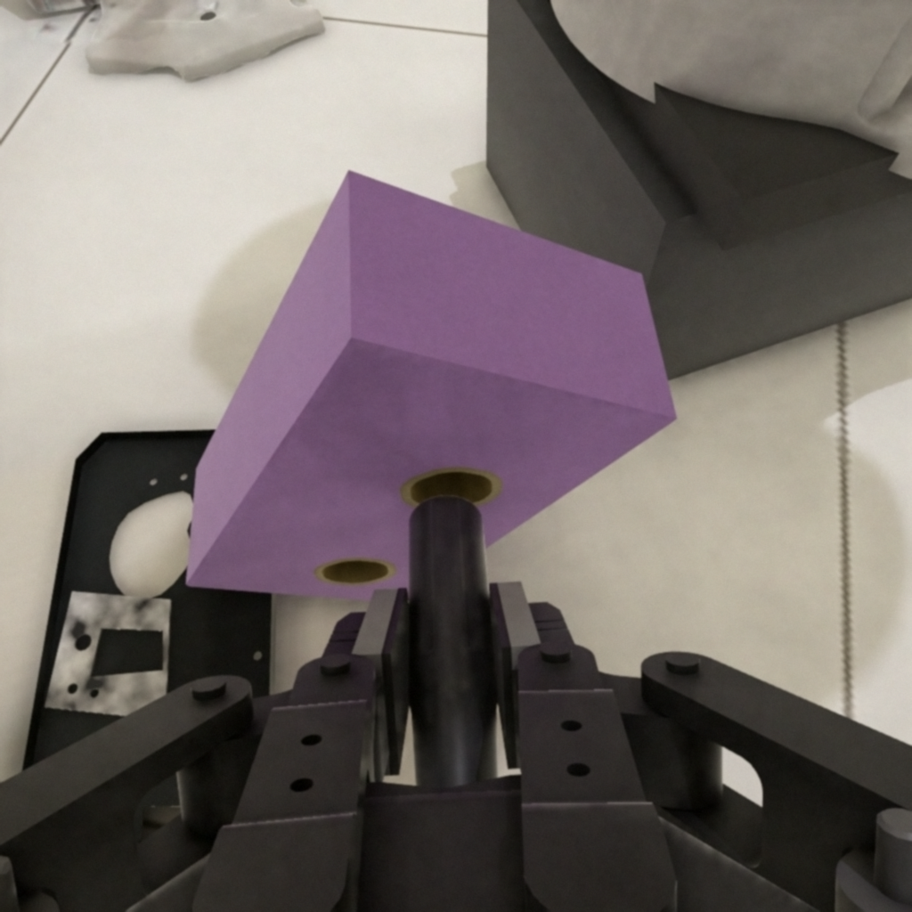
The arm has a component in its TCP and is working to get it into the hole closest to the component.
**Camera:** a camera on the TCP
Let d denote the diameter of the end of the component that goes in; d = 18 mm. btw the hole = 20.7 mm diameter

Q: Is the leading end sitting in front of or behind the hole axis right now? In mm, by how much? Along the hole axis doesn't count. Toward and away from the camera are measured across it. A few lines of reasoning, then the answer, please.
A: Leading end at [445, 512], hole at [451, 490]
Gap along the axis ≈ 5.6 mm
Pushed straight in, it lands at [443, 491]
Its miss has a component of 0.2 px away from the viewer
Scale that way ≈ 1.71 px/mm
Offset = 0.2 / 1.71 = 0.1 mm
Answer: Behind, 0.1 mm
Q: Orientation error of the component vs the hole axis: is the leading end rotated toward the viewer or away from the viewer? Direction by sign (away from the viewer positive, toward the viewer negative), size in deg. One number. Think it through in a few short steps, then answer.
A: If it were straight, the component would be seen about 67° from end-on
It's seen about 51° from end-on
Its tail end leans 67 - 51 = 16° toward the viewer, so its leading end points away from the viewer
Answer: 16
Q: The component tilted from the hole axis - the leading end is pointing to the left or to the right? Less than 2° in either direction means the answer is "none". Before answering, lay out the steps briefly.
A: Leading end at [445, 512]
50 mm back along its center line: [453, 709]
If it were straight, that would be at [461, 729]
The difference has a component of 6.0 px to the left
At about 4.89 px/mm, that's 6.0 / 4.89 = 1.2 mm
Its tail end leans asin(1.2 / 50) = 1° that way, so its leading end points to the right
Answer: none
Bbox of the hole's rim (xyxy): [410, 471, 492, 507]
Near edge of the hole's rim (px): [450, 472]
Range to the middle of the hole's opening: 18.6 cm
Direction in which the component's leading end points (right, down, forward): [-0.04, -0.73, 0.69]
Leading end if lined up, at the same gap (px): [453, 511]
